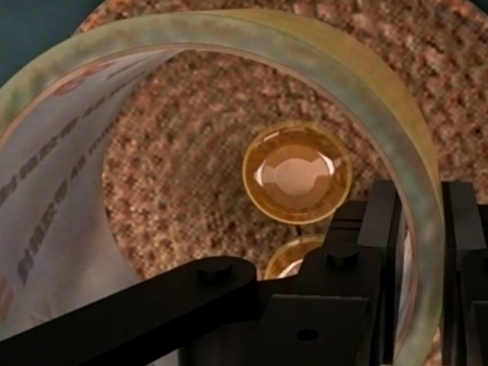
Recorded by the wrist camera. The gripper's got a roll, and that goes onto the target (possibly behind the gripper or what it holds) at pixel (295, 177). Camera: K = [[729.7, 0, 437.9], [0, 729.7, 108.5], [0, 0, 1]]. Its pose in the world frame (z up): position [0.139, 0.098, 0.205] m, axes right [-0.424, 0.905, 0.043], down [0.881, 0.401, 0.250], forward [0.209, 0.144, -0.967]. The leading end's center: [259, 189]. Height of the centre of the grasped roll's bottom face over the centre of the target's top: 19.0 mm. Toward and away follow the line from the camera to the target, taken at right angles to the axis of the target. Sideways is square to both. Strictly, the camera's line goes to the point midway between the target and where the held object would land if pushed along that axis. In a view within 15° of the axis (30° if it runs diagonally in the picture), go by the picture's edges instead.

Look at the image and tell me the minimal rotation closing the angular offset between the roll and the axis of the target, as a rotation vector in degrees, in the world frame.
[-3, 5, 0]
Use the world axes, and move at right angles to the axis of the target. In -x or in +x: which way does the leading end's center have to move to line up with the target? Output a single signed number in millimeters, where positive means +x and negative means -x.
0.8
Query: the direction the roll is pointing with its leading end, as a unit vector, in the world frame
[0.08, 0.06, -0.99]
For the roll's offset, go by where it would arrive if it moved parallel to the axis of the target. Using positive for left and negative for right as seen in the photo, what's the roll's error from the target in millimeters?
+7.0 mm
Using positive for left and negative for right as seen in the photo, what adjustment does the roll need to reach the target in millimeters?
-7.0 mm
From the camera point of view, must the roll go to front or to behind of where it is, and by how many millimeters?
To behind, 0.6 mm
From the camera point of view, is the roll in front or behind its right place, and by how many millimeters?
In front, 0.6 mm
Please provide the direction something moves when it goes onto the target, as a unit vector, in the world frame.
[0.00, 0.00, -1.00]
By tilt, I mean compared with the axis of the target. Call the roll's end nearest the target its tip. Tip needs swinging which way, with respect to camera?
Toward the camera.
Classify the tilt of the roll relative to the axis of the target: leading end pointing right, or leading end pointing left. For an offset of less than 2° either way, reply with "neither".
Right
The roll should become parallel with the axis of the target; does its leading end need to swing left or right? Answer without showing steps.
Left
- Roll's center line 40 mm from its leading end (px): [214, 243]
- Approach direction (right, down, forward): [-0.04, -0.25, 0.97]
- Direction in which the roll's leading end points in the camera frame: [-0.02, -0.15, 0.99]
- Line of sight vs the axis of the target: 21°
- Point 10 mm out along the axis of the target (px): [290, 190]
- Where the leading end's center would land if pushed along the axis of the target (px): [272, 165]
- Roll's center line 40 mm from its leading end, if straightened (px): [219, 262]
